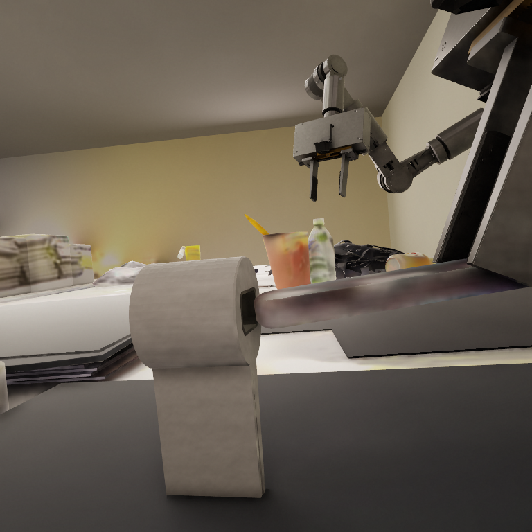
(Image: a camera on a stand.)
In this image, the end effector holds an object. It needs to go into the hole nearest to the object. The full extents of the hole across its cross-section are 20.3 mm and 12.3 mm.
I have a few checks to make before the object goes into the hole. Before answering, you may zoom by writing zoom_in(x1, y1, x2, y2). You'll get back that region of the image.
zoom_in(190, 130, 470, 410)
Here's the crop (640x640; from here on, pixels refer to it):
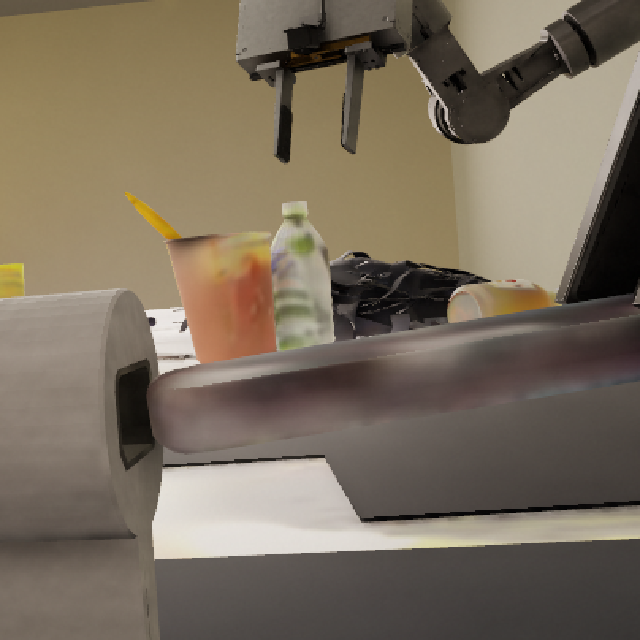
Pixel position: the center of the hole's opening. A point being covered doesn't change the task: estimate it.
(137, 411)
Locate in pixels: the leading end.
(149, 414)
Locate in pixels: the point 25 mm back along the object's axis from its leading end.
(310, 387)
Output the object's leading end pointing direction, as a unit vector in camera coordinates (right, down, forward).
[-0.99, 0.16, -0.01]
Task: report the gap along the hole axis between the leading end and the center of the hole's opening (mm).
1
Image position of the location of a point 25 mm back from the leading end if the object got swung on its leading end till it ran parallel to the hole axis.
(314, 405)
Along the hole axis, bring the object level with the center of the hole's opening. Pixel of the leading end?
(142, 414)
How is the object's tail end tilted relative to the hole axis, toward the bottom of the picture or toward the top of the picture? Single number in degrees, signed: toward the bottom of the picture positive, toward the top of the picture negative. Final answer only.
-6.1
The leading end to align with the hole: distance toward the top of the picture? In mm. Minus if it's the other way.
+1
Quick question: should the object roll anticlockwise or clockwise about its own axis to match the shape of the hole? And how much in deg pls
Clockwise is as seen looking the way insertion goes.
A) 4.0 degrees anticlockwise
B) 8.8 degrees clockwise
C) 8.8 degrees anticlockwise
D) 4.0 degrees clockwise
B
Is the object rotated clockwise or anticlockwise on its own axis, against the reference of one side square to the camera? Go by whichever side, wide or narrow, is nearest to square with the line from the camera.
anticlockwise
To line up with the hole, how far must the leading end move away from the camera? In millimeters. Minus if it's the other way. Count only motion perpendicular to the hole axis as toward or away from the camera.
-4
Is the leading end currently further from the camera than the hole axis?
yes
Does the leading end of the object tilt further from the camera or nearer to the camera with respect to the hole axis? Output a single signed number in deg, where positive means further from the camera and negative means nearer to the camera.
-11.1
